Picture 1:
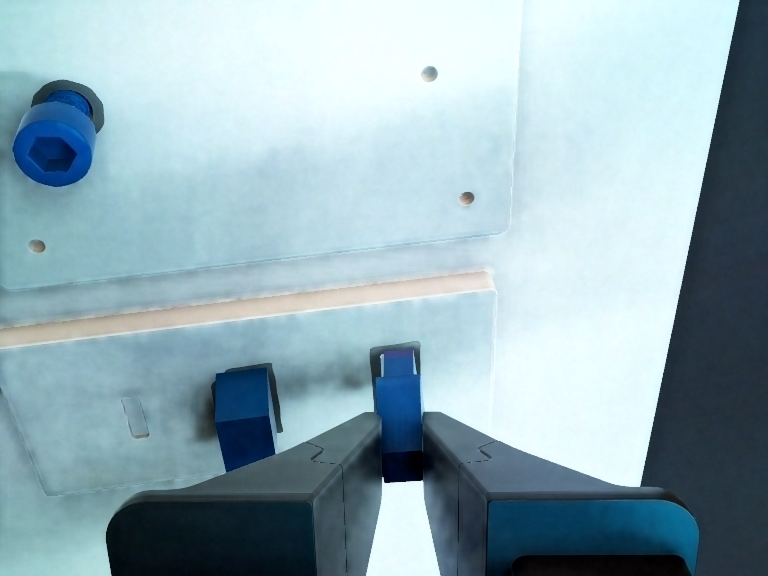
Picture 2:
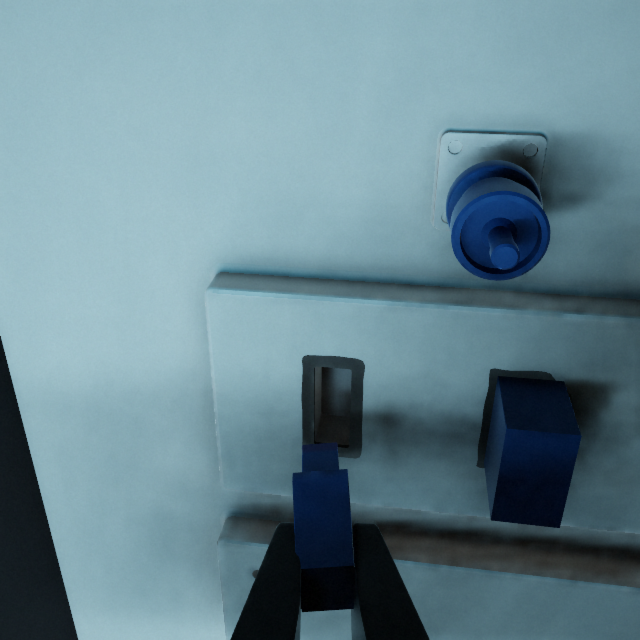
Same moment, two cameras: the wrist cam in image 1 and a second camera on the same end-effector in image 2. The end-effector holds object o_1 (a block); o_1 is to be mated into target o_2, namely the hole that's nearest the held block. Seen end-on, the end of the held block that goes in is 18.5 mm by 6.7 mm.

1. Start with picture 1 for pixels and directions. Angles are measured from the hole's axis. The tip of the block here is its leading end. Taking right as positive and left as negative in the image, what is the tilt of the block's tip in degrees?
9°
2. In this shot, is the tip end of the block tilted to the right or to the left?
It's tilted to the right.
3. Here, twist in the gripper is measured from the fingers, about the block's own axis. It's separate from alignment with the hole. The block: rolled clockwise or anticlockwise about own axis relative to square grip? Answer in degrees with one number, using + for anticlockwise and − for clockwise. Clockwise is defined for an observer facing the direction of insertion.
6
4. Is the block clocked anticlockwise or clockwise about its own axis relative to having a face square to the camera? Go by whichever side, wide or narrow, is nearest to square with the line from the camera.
Anticlockwise
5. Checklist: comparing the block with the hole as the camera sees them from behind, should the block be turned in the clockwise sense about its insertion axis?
Yes
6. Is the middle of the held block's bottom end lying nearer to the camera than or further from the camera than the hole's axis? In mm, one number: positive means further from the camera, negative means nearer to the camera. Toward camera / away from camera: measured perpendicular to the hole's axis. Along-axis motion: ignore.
-10
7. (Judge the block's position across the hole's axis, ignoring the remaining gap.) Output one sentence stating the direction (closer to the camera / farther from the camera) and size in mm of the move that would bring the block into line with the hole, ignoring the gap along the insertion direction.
Move it 10 mm farther from the camera.
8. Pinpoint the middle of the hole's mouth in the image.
[396, 381]
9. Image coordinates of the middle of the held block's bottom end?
[403, 379]
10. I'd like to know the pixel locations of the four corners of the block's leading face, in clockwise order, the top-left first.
[383, 351], [413, 348], [421, 405], [393, 407]
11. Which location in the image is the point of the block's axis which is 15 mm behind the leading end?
[403, 427]
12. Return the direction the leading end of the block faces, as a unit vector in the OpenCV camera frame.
[0.02, -0.63, 0.78]
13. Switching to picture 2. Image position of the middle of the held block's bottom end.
[323, 481]
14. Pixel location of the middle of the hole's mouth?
[332, 408]
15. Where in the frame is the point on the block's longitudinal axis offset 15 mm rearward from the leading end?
[325, 538]
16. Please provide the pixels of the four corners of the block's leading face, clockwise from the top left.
[302, 444], [337, 442], [343, 516], [310, 518]
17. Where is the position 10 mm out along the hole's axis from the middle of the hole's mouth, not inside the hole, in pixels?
[325, 439]
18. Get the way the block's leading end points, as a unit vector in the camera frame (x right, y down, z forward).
[-0.02, -0.45, 0.89]
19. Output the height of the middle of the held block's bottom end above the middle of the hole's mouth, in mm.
10
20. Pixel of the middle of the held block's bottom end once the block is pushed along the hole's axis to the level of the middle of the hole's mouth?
[330, 448]
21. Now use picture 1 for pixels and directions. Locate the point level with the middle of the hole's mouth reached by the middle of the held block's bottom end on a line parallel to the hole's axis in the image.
[396, 350]
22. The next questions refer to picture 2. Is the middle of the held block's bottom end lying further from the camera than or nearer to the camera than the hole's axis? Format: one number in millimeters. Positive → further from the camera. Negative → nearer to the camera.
10
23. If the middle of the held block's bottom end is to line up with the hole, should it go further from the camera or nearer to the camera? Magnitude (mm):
10 mm nearer
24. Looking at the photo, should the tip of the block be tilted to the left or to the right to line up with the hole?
To the right.
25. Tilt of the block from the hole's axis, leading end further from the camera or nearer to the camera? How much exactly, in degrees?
3° further
